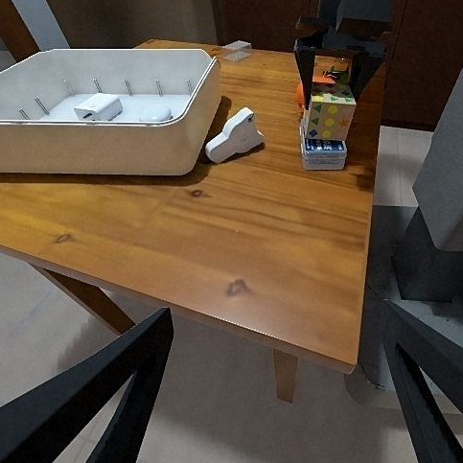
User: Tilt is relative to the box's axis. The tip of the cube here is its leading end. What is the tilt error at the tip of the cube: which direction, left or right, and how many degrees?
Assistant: Left, 5.4°
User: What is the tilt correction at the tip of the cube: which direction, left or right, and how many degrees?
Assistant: Right, 5.4°
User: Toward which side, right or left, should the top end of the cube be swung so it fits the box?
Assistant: left
